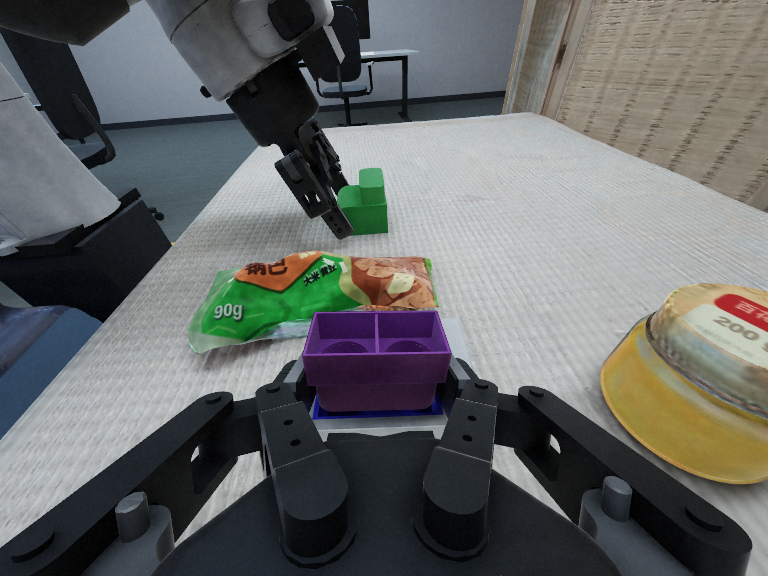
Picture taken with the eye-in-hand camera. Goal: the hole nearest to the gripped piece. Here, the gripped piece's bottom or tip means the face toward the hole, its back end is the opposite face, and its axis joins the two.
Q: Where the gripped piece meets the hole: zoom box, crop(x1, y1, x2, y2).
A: crop(270, 270, 520, 520)
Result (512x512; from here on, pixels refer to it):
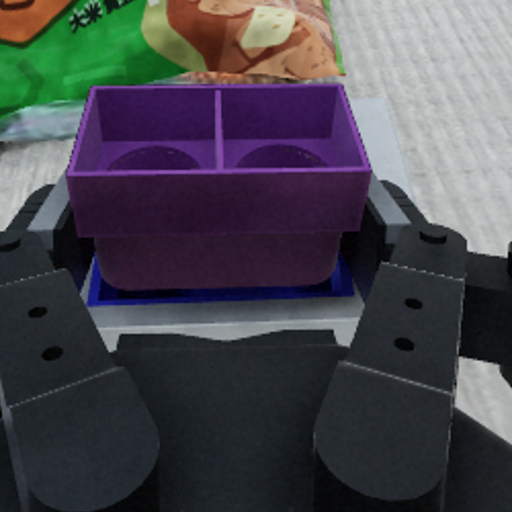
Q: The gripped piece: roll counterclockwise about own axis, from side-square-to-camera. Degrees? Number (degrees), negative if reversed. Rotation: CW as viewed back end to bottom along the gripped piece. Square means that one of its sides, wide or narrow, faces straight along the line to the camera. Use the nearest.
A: 2
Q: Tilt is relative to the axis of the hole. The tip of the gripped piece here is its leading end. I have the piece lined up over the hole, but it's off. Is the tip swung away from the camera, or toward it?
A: Toward the camera.
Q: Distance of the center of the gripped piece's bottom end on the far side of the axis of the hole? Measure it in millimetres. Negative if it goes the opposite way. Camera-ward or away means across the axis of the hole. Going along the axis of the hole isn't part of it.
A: -6.5
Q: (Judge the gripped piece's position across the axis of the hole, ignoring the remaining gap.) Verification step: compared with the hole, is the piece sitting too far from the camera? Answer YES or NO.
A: NO
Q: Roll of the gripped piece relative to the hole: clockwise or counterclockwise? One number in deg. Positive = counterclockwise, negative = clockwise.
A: 2
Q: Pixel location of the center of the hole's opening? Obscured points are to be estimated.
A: (219, 237)
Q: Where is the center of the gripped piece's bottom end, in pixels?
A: (218, 240)
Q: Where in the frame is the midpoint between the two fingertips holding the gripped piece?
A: (218, 200)
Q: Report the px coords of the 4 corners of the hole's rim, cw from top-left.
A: (114, 192), (326, 183), (343, 291), (97, 300)
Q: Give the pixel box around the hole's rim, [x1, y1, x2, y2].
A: [97, 183, 343, 300]
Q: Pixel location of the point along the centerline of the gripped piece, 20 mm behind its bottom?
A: (218, 185)
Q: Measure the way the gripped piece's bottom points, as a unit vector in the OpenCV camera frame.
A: [-0.02, 0.86, 0.52]
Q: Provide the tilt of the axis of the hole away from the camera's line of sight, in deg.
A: 29
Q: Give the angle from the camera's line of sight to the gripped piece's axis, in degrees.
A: 39
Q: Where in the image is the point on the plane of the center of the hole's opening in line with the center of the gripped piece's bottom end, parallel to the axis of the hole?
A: (220, 260)
